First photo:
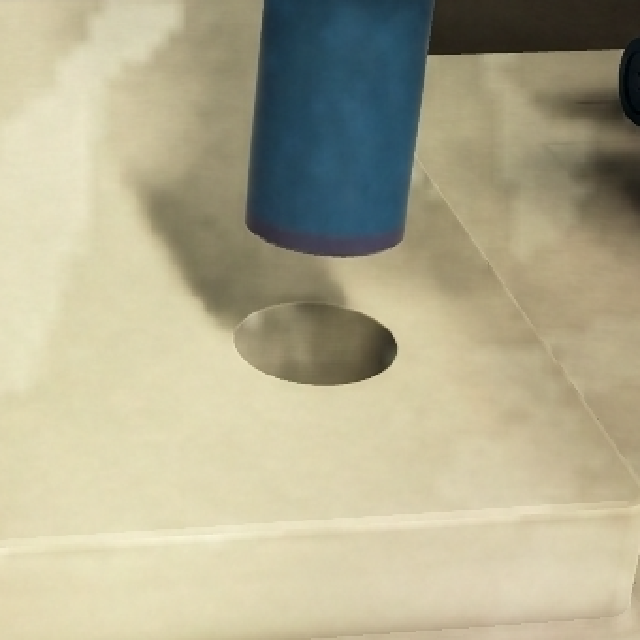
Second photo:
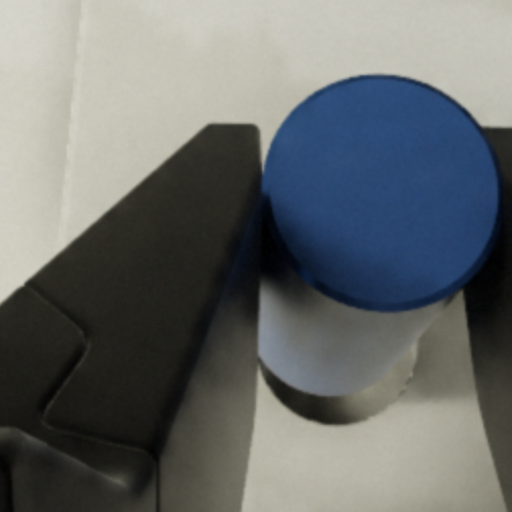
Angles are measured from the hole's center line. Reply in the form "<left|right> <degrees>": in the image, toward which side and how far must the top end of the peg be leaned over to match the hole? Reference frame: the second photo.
left 6

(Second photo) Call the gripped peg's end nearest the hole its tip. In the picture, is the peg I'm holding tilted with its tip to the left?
Yes

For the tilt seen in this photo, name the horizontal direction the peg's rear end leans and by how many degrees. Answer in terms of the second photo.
Right, 6°

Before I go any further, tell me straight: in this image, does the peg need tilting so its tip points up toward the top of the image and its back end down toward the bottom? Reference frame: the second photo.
No
